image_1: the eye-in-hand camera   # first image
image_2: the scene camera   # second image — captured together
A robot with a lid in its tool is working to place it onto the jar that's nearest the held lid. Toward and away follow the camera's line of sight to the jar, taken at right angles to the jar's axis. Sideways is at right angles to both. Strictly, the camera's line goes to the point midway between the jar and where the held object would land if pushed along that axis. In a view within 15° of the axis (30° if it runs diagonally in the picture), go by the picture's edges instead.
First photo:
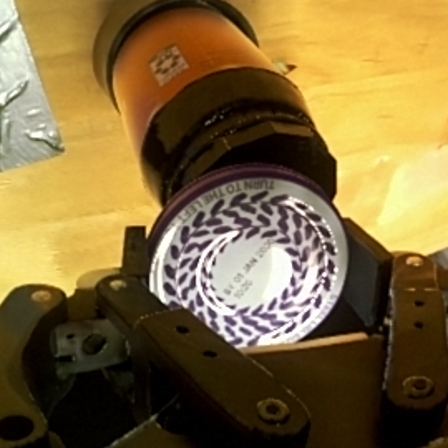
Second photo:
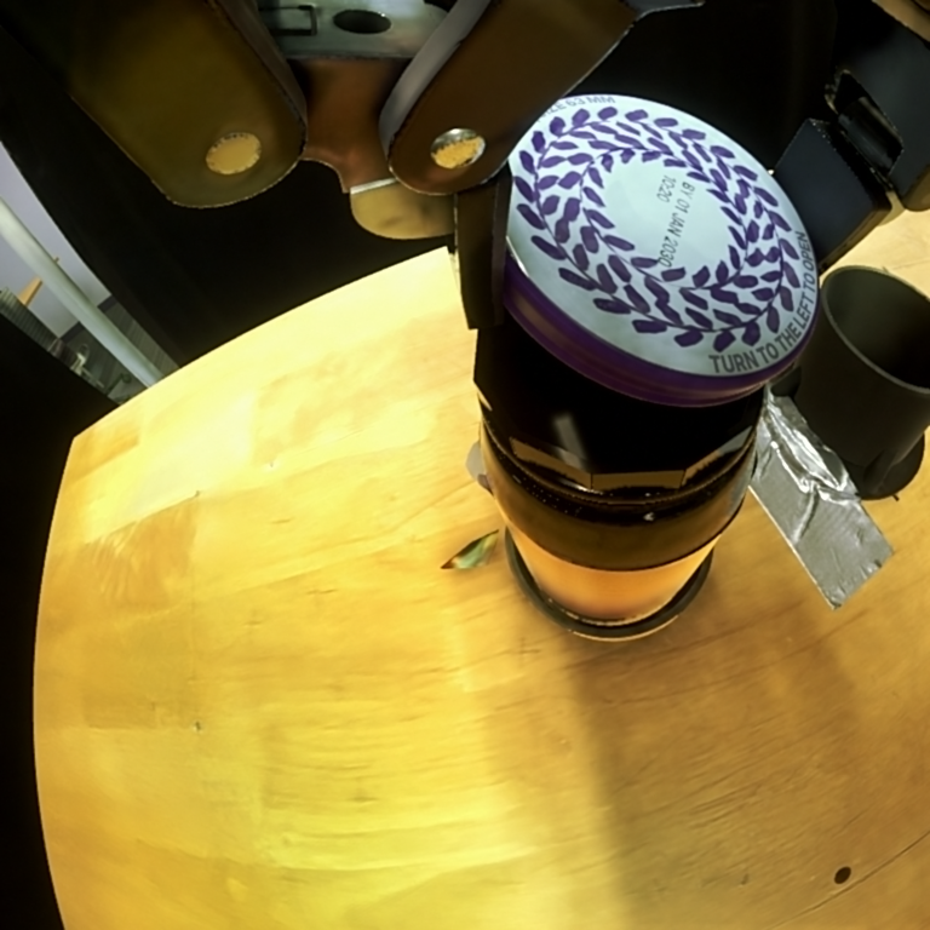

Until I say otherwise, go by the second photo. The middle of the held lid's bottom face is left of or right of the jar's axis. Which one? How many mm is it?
right, 6 mm

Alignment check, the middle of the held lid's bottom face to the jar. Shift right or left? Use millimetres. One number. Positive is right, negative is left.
-6

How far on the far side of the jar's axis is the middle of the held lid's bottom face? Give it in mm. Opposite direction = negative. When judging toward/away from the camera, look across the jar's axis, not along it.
12

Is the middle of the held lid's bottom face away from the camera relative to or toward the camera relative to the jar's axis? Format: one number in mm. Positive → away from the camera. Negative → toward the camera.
12

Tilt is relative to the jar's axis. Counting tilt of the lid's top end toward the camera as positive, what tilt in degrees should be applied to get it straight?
-16°

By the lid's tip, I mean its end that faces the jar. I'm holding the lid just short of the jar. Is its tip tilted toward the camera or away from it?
Away from the camera.

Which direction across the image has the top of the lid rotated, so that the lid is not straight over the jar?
Right

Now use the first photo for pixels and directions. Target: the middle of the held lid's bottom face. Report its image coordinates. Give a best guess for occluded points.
(246, 262)

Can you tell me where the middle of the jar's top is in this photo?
(262, 206)

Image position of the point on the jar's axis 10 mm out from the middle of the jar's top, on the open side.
(274, 226)

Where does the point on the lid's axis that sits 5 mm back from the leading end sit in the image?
(249, 269)

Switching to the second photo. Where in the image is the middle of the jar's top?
(621, 337)

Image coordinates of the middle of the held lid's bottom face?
(653, 236)

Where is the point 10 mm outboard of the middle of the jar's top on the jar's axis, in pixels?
(620, 299)

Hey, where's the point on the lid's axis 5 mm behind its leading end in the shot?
(663, 220)

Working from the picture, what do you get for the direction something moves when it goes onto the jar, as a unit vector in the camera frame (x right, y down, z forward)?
[0.26, 0.46, 0.85]

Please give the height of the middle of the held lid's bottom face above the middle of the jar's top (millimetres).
16 mm

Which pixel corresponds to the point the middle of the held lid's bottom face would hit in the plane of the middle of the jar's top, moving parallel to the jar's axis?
(651, 298)

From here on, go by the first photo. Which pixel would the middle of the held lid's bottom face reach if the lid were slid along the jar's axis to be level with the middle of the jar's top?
(230, 230)
